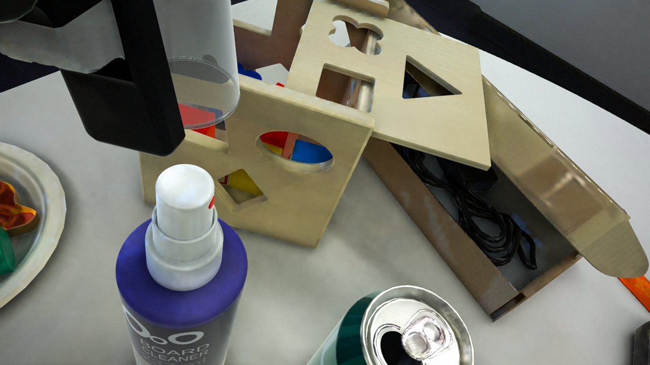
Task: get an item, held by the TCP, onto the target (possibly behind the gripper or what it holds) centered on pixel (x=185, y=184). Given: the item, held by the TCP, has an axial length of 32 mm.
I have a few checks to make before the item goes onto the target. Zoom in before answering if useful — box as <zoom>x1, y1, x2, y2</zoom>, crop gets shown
<zoom>0, 0, 350, 350</zoom>
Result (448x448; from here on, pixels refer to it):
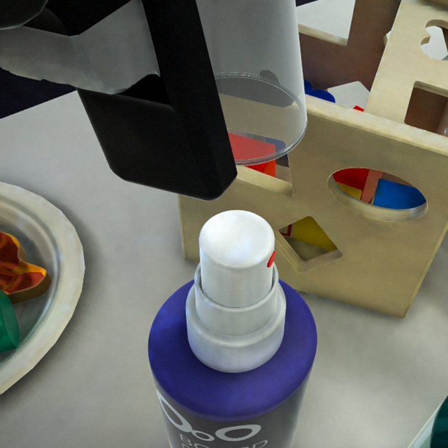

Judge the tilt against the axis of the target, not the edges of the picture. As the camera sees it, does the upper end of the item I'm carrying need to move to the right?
Yes

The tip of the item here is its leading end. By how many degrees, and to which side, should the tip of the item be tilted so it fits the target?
3° to the left
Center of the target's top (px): [237, 236]
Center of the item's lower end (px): [238, 118]
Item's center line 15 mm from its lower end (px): [234, 51]
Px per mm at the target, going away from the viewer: 3.3
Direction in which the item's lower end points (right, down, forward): [-0.19, 0.61, 0.77]
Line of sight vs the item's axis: 49°
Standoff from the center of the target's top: 38.6 mm
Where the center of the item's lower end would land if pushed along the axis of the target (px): [236, 237]
